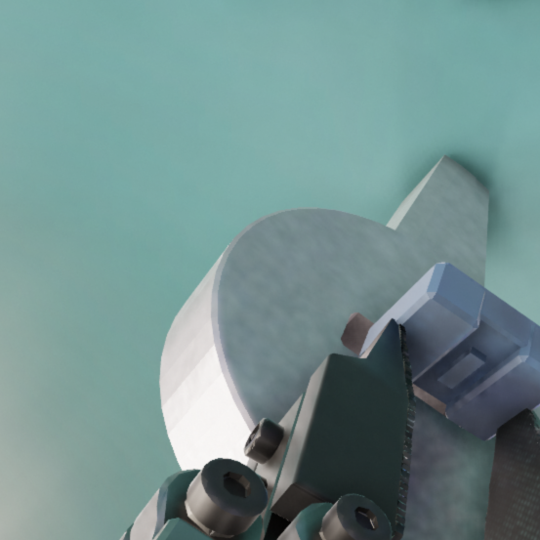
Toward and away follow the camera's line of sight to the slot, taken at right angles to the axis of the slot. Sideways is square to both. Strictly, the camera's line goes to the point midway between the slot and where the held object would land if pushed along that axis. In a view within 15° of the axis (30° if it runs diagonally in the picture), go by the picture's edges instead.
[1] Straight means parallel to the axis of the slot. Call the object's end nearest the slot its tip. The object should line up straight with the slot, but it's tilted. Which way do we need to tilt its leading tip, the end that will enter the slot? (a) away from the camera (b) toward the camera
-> b

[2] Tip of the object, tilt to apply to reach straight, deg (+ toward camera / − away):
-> 8°

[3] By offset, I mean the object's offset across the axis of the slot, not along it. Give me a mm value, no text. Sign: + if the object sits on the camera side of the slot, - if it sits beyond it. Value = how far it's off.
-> 3.4

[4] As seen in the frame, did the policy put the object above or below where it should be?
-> Below

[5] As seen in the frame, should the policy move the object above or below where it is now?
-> Above

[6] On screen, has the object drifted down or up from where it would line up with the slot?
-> Down

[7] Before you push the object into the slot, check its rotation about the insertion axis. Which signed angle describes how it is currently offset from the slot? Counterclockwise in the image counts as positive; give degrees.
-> +2°

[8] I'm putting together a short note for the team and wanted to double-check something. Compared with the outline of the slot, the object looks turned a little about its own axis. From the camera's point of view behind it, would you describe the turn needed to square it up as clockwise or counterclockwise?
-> Clockwise

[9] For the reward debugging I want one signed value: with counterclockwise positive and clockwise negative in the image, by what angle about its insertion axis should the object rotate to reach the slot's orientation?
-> -2°
